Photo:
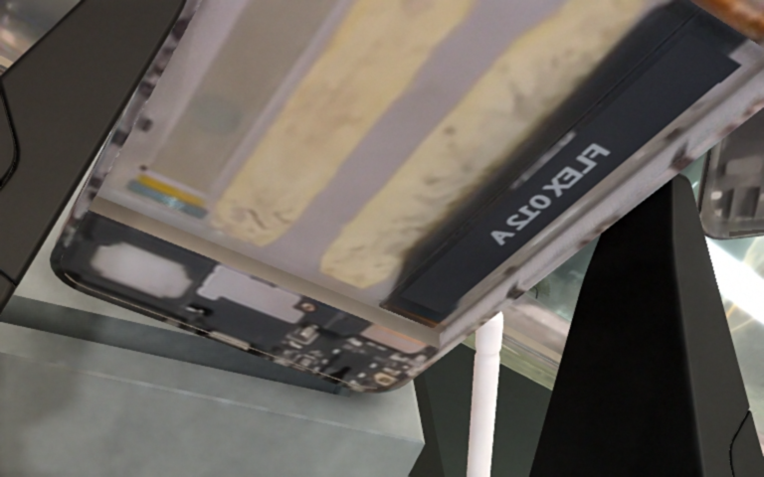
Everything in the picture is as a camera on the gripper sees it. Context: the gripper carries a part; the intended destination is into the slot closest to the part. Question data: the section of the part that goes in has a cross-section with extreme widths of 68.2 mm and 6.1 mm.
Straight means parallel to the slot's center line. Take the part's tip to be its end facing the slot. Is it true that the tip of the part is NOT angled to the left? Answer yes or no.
no
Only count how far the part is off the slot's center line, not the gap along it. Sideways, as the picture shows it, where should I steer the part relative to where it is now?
Further left
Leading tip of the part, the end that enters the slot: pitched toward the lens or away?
Away
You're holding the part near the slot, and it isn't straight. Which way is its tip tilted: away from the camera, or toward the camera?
away
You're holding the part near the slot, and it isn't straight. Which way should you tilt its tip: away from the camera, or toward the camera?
toward
